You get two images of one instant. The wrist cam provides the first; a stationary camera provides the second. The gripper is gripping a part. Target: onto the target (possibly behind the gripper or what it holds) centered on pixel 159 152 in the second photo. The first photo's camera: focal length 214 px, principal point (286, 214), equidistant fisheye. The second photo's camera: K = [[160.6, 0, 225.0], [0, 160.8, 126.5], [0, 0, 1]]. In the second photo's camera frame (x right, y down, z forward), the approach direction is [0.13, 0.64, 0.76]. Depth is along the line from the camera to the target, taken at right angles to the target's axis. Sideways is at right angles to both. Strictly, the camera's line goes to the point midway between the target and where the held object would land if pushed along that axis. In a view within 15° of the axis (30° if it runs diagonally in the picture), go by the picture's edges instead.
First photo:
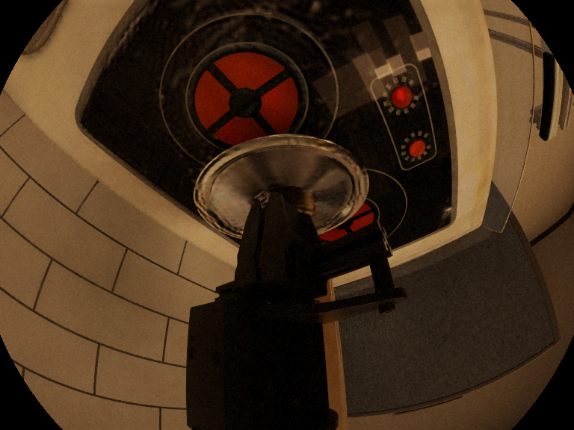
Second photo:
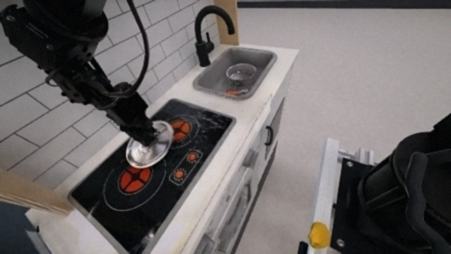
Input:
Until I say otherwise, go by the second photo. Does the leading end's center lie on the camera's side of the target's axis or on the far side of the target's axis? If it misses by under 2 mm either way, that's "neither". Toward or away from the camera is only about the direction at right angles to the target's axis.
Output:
far side

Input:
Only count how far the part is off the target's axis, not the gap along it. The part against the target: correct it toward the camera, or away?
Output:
toward the camera

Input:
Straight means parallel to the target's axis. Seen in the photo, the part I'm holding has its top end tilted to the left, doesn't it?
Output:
Yes

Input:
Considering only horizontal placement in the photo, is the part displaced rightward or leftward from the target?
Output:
It's displaced leftward.

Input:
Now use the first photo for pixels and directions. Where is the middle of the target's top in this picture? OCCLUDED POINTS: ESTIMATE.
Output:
(313, 174)

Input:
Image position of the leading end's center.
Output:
(282, 201)

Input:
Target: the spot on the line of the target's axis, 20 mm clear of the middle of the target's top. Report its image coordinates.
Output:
(318, 197)

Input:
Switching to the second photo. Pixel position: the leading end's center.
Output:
(150, 142)

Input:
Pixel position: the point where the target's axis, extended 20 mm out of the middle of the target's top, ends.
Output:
(155, 146)

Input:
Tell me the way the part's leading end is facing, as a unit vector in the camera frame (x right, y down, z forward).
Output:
[0.25, 0.52, 0.81]

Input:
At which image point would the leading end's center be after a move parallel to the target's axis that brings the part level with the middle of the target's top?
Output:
(154, 147)

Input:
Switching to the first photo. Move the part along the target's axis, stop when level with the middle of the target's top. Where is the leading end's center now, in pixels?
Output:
(282, 184)
